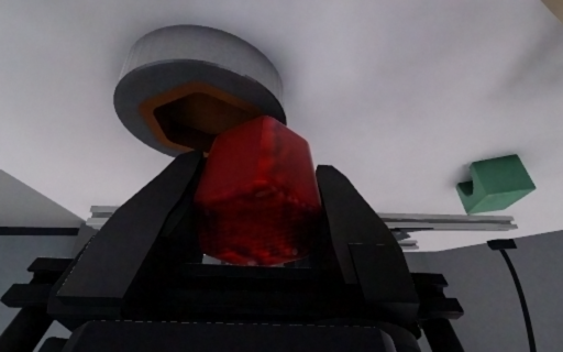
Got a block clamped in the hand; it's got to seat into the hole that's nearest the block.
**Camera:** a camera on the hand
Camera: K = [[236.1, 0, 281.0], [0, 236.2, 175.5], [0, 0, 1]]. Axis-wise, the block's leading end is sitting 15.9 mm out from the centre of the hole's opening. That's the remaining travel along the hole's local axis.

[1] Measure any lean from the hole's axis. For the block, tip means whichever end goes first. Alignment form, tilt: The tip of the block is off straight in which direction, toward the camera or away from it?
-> The tip is off straight by 26° away from the camera.
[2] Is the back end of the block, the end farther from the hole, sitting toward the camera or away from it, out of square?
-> Toward the camera
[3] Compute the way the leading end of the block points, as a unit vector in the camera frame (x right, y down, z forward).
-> [-0.01, -0.62, 0.79]
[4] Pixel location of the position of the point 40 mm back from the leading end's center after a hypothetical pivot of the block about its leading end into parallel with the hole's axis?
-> [263, 254]
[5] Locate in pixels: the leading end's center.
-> [262, 160]
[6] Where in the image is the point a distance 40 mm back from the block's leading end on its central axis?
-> [255, 232]
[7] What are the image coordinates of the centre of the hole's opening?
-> [207, 128]
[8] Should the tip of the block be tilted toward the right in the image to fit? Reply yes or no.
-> no
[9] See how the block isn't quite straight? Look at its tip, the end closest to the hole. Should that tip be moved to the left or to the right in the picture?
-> Left
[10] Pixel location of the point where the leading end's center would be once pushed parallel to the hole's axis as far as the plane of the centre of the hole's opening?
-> [261, 130]
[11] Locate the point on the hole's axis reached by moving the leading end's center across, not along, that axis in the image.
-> [204, 158]
